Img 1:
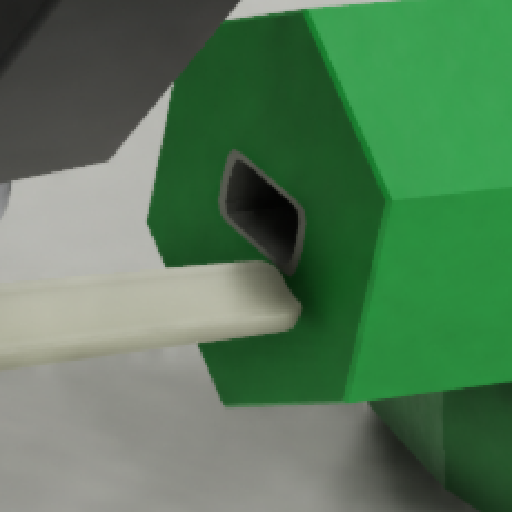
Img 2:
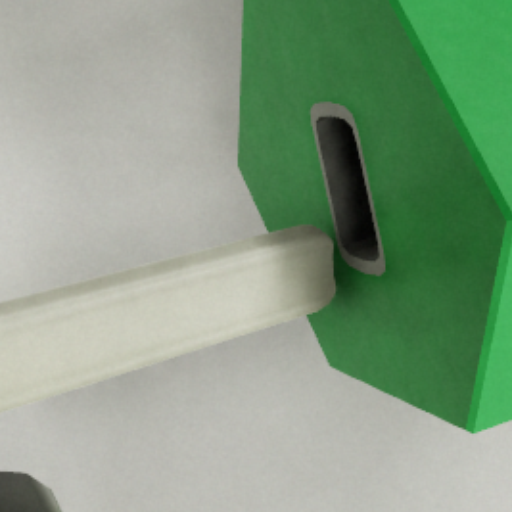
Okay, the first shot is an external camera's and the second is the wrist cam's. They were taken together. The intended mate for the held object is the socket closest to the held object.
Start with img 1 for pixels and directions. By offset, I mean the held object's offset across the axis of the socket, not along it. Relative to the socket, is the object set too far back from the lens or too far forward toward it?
Too far forward toward the lens, 4.6 mm.
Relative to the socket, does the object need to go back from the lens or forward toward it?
Back from the lens, 4.6 mm.
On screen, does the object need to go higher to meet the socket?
Yes
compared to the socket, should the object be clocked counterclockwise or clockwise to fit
counterclockwise
